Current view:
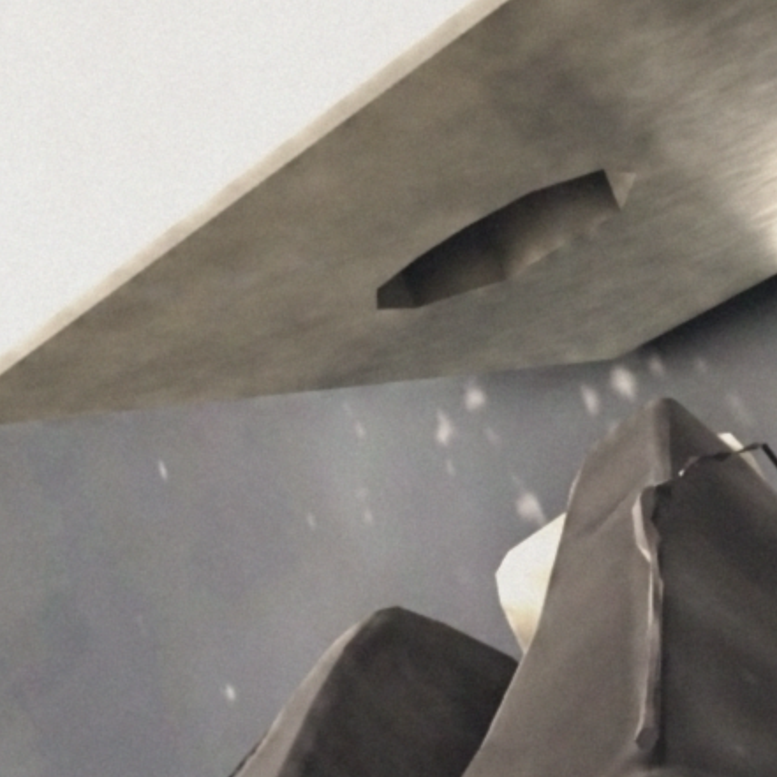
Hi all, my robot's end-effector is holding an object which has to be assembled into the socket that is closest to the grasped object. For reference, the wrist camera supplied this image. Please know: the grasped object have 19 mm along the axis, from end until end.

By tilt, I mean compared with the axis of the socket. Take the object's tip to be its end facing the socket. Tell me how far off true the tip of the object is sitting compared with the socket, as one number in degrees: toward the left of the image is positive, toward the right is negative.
4°

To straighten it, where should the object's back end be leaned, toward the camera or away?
It should be leaned away from the camera.

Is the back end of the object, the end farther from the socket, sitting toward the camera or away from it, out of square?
Toward the camera
